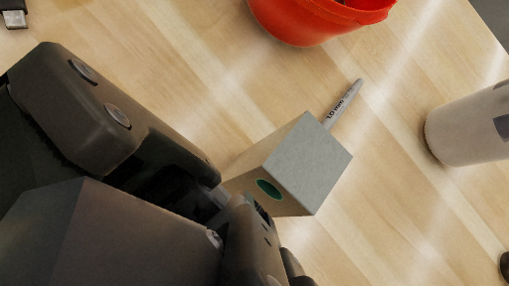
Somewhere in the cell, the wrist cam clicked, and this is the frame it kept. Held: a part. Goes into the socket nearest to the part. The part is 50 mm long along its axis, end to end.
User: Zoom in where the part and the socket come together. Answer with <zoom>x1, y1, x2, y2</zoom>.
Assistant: <zoom>200, 150, 300, 250</zoom>
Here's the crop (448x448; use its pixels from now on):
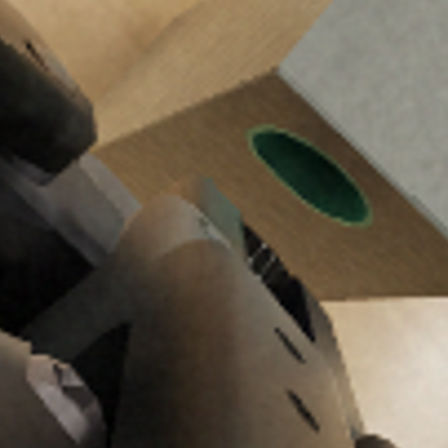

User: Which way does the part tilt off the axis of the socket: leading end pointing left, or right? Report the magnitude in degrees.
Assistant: right, 7°

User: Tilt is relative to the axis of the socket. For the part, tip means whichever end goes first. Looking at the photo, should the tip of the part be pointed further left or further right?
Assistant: It should be pointed further left.
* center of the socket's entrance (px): (308, 175)
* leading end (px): (253, 250)
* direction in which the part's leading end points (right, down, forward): [0.70, -0.61, 0.38]
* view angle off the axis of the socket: 70°
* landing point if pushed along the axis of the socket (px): (310, 177)
